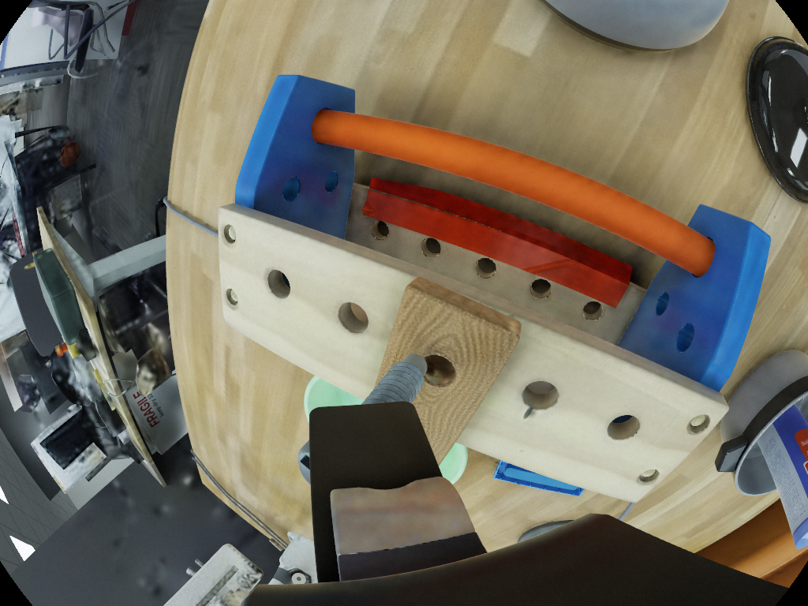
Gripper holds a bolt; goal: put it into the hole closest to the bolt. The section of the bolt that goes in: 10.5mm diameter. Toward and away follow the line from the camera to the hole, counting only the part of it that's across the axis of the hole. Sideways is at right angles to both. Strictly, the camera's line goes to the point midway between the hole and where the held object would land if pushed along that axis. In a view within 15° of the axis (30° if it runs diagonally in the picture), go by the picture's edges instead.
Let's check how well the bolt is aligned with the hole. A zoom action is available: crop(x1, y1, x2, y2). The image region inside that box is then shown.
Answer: crop(370, 310, 500, 440)
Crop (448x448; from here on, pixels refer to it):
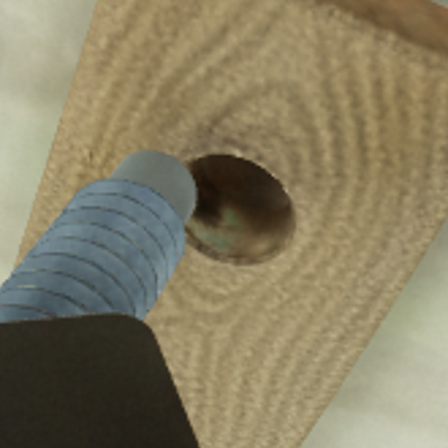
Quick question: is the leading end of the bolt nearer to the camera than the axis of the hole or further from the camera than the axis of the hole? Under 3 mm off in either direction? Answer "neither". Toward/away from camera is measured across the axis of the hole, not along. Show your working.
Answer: Leading end at [157, 185], hole at [229, 210]
Gap along the axis ≈ 7.6 mm
Pushed straight in, it lands at [184, 144]
Its miss has a component of 35.0 px nearer to the camera
Scale that way ≈ 7.64 px/mm
Offset = 35.0 / 7.64 = 4.6 mm
So: nearer
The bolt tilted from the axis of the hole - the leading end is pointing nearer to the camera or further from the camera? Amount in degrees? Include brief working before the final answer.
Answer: If it were straight, the bolt would be seen about 40° from end-on
It's seen about 37° from end-on
Its tail end leans 40 - 37 = 3° nearer to the camera, so its leading end points further from the camera
So: further, 3 deg
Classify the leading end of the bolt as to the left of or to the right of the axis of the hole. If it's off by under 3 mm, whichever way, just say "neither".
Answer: left
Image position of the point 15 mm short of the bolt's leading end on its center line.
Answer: [96, 272]
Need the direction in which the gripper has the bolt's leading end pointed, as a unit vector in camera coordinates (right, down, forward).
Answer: [0.37, -0.34, 0.86]
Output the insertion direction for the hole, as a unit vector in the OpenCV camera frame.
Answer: [0.38, -0.40, 0.84]
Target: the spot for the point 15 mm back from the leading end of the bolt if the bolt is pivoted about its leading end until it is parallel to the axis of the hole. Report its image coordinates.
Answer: [96, 280]
